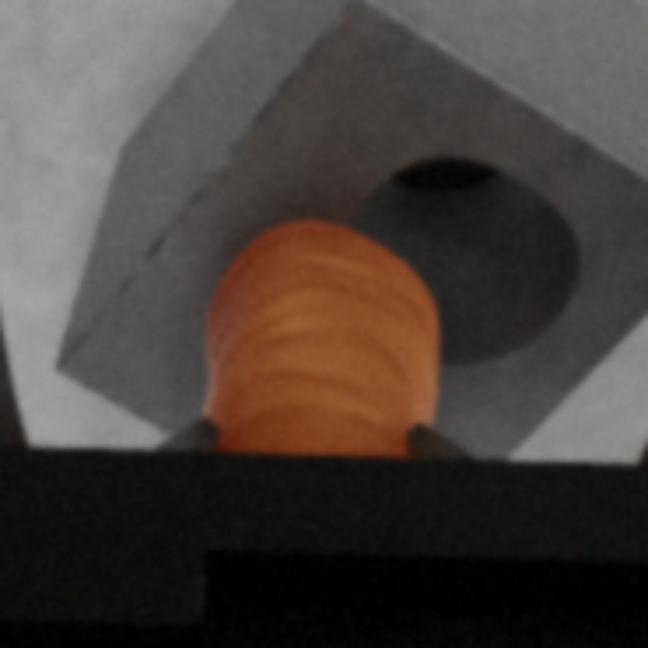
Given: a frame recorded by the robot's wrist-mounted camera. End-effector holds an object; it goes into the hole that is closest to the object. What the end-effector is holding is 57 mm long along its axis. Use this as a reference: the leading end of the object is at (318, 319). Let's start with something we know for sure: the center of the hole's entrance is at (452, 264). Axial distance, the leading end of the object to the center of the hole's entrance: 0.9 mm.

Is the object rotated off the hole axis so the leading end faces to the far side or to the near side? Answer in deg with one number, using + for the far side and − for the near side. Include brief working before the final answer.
If it were straight, the object would be seen about 45° from end-on
It's seen about 40° from end-on
Its tail end leans 45 - 40 = 5° to the near side, so its leading end points to the far side
Answer: 5
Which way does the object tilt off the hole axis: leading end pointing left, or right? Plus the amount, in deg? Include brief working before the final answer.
Leading end at (318, 319)
20 mm back along its center line: (312, 442)
If it were straight, that would be at (310, 455)
The difference has a component of 2.3 px right
At about 8.39 px/mm, that's 2.3 / 8.39 = 0.3 mm
Its tail end leans asin(0.3 / 20) = 1° that way, so its leading end points left
Answer: left, 1°
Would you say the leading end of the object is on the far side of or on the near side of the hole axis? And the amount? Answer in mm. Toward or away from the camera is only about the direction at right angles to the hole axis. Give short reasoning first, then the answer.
Leading end at (318, 319), hole at (452, 264)
Gap along the axis ≈ 0.9 mm
Pushed straight in, it lands at (318, 313)
Its miss has a component of 50.4 px to the far side
Scale that way ≈ 6.09 px/mm
Offset = 50.4 / 6.09 = 8.3 mm
Answer: far side, 8.3 mm
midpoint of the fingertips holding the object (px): (302, 456)
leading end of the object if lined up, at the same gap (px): (452, 269)
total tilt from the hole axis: 5°
